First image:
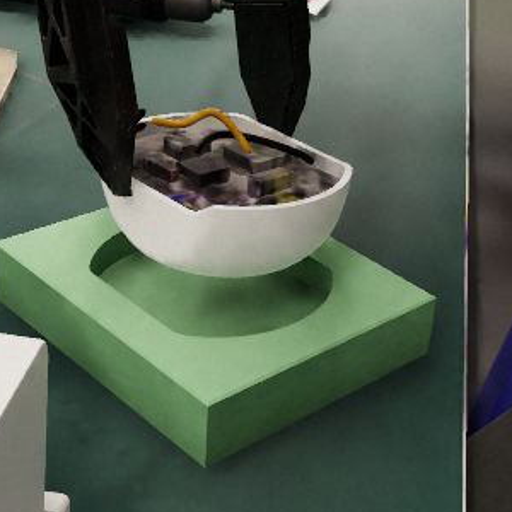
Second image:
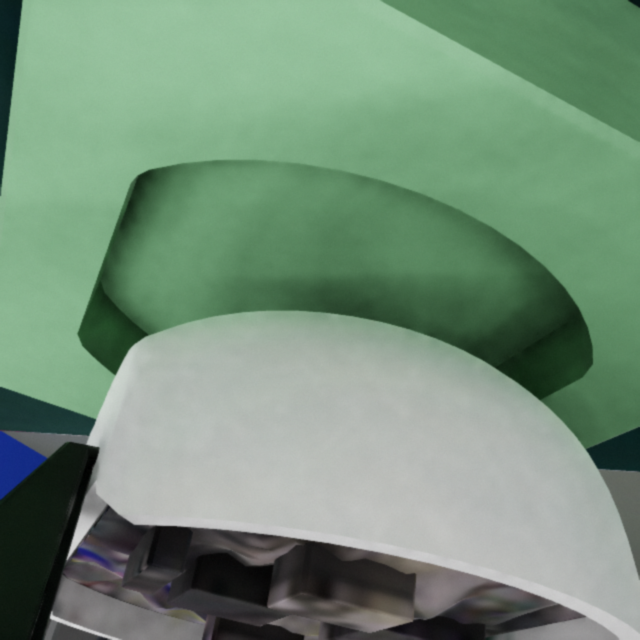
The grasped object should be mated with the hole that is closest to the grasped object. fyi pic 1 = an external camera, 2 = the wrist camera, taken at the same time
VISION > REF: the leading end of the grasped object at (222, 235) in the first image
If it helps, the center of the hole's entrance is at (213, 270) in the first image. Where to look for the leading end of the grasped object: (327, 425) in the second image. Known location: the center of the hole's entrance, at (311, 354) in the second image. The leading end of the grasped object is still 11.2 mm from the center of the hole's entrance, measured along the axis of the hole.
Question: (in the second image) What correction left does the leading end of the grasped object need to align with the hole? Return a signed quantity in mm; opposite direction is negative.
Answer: 4.6
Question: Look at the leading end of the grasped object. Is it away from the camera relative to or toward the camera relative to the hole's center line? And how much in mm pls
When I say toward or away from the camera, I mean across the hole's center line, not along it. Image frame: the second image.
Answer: Away, 0.2 mm
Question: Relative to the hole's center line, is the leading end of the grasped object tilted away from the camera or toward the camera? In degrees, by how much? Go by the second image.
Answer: Away, 1°
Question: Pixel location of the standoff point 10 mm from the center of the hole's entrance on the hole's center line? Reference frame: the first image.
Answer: (214, 244)
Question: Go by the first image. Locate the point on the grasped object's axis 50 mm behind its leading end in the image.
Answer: (230, 92)
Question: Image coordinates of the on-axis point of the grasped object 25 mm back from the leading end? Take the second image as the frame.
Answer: (302, 602)
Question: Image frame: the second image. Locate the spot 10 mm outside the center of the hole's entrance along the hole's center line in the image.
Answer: (298, 411)
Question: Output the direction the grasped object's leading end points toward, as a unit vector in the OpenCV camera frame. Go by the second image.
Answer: [0.14, -0.82, 0.55]
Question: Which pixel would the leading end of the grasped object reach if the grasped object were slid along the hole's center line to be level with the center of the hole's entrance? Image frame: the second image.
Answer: (340, 360)
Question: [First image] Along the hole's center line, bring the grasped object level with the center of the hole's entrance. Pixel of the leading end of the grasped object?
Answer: (220, 264)
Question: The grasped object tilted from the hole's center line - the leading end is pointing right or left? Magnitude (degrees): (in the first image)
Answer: 0°
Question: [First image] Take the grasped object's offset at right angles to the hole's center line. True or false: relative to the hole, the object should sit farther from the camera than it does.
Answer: False
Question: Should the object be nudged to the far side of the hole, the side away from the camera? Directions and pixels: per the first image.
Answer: No
